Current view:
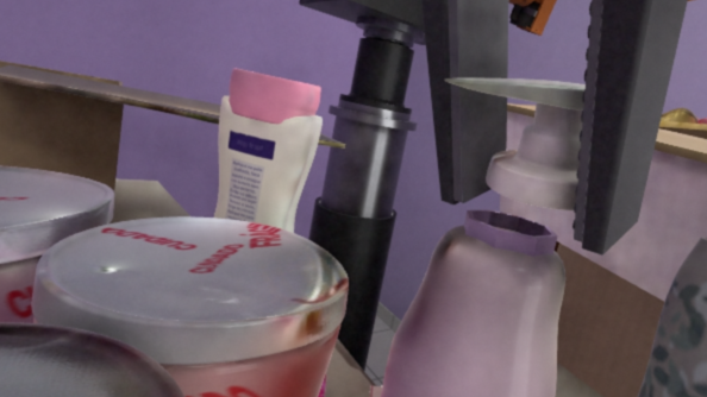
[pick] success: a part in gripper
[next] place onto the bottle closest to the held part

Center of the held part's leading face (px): (543, 190)
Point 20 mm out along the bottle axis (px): (527, 153)
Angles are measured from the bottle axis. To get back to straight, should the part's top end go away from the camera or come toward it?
Away
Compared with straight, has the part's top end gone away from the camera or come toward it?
Toward
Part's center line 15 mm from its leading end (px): (552, 135)
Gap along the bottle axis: 11.6 mm
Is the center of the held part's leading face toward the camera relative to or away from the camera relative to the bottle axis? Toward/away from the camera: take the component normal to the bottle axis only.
Toward
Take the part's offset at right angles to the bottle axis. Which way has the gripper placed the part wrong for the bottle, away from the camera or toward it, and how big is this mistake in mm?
Toward the camera, 5.0 mm.
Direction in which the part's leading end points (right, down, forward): [-0.09, 0.95, 0.29]
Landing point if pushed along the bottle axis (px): (532, 231)
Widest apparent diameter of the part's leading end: 121 px
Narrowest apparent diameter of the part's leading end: 35 px
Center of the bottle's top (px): (510, 222)
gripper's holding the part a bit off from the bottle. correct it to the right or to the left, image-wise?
to the left
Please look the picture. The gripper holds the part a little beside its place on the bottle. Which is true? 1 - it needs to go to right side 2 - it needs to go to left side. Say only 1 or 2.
2
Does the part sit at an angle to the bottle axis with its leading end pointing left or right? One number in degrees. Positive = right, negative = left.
5
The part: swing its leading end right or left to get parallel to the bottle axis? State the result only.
Left
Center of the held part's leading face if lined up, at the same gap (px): (520, 182)
